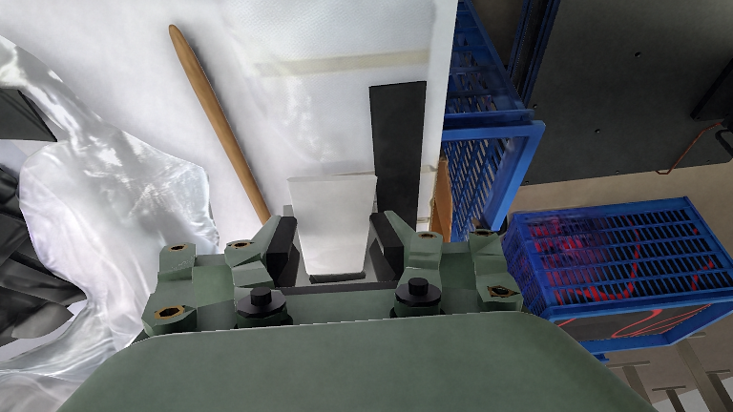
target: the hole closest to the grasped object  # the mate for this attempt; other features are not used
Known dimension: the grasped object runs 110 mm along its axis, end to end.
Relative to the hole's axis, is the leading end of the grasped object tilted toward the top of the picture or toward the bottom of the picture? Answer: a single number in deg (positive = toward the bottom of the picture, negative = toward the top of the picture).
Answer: 6
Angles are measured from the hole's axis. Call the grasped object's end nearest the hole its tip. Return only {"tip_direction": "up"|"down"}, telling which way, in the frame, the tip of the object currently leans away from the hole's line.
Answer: {"tip_direction": "down"}
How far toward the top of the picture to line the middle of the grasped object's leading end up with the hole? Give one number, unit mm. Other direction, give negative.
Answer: -2.3
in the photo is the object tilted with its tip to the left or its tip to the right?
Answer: left
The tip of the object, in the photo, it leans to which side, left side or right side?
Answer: left
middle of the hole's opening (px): (337, 276)
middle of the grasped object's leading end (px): (334, 271)
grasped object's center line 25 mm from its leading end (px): (334, 257)
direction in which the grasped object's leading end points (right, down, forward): [-0.06, 0.48, 0.88]
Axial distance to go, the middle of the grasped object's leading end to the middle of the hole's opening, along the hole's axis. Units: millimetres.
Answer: Hard to tell when looking along the axis: probably 0 to 11 mm. A side view would help.
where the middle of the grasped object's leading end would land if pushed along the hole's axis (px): (335, 273)
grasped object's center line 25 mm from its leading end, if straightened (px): (329, 261)
